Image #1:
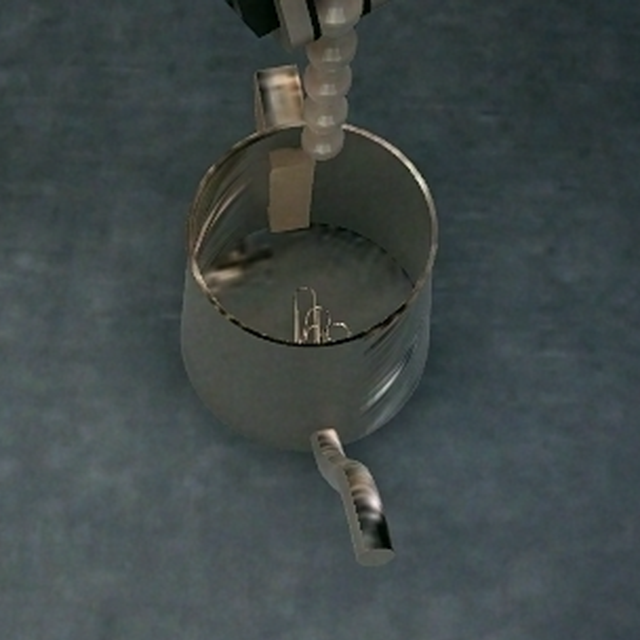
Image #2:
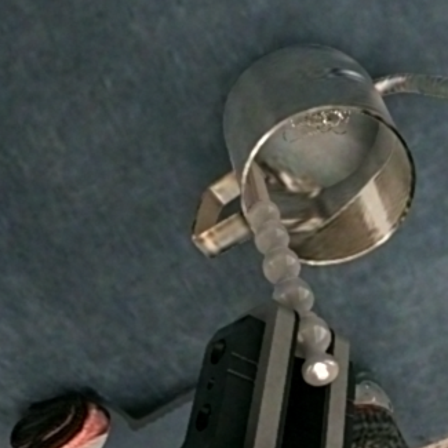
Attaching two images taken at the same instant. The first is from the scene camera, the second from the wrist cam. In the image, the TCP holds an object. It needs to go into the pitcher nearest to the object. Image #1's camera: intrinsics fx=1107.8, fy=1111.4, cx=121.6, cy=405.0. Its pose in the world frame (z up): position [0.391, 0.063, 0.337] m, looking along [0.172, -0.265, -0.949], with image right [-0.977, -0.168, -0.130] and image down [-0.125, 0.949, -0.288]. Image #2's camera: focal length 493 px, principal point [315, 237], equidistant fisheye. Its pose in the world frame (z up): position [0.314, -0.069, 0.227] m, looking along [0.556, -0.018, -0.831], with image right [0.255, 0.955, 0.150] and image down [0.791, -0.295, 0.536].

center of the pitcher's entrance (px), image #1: [310, 230]
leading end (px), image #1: [322, 141]
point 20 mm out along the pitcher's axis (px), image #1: [312, 193]
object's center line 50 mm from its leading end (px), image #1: [331, 46]
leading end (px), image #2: [263, 213]
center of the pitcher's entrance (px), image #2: [330, 191]
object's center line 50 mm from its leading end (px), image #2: [293, 297]
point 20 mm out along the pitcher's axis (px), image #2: [341, 219]
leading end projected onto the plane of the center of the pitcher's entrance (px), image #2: [263, 211]
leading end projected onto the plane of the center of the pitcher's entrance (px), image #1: [322, 143]
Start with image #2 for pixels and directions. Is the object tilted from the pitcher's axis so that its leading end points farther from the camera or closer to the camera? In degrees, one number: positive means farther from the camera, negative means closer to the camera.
1
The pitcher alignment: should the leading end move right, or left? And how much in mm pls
right, 24.9 mm
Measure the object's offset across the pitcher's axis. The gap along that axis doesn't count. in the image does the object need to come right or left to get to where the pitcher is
right
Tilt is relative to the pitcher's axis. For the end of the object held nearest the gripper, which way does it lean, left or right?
right
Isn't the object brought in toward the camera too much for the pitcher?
No
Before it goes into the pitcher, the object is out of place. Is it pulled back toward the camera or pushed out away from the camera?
Pushed out
